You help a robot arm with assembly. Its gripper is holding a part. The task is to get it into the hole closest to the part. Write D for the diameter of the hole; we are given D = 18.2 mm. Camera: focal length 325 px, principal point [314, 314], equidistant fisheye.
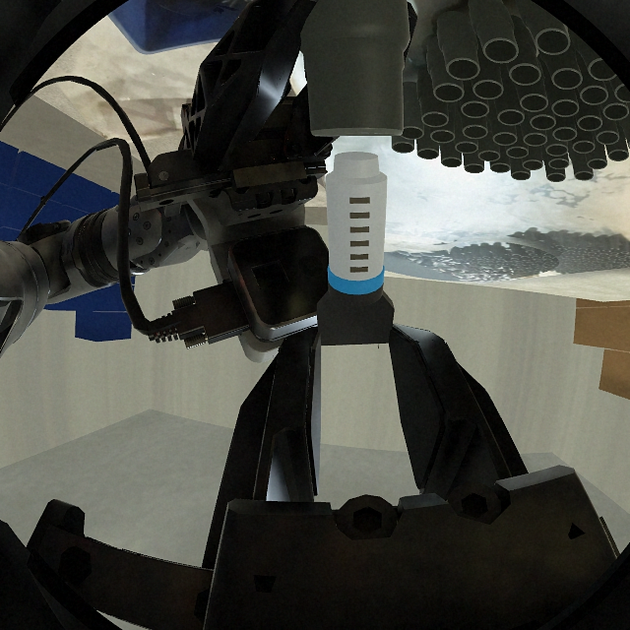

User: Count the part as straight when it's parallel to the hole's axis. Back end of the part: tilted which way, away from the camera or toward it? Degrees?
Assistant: Away from the camera, 10°
